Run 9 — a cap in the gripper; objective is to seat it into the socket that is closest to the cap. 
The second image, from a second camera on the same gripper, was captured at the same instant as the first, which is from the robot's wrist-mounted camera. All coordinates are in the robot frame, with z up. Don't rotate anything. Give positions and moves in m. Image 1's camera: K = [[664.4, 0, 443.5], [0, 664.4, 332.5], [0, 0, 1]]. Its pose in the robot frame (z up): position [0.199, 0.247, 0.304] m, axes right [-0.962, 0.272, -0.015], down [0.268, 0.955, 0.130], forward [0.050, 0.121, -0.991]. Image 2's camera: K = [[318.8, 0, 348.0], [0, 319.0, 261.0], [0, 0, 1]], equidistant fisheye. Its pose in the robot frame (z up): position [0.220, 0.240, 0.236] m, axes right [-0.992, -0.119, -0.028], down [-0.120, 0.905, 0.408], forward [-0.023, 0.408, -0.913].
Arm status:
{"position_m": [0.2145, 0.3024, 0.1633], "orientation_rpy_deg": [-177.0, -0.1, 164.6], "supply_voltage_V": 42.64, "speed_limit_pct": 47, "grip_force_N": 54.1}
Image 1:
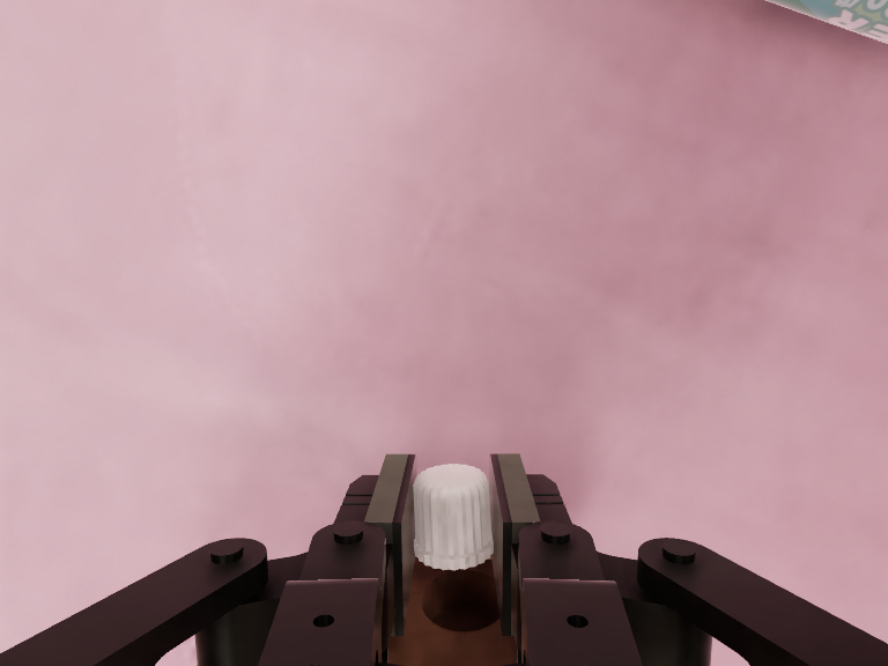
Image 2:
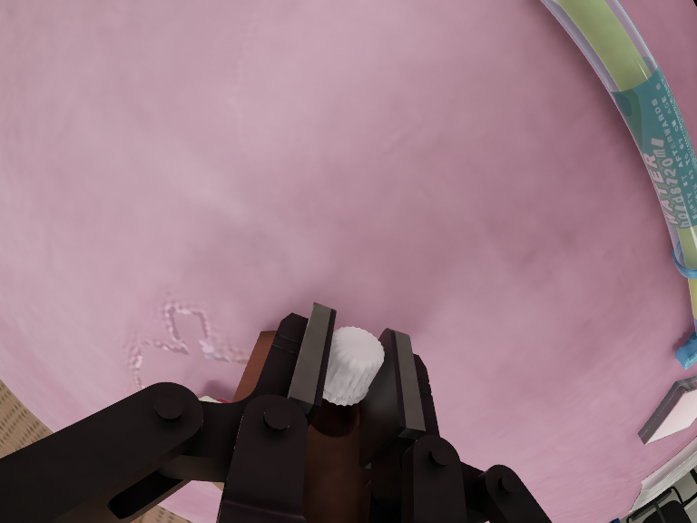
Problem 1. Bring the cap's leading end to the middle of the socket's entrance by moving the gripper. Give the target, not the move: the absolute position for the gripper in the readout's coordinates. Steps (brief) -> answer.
Now at [0.2145, 0.3024, 0.1633]
Move by [0.0007, 0.0100, 0.0029]
x: 0.2145 + 0.0007 = 0.2152
y: 0.3024 + 0.0100 = 0.3124
z: 0.1633 + 0.0029 = 0.1662
So: [0.2152, 0.3124, 0.1662]
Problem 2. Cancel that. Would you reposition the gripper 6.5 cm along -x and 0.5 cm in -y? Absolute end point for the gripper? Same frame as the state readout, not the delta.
[0.1495, 0.2974, 0.1633]
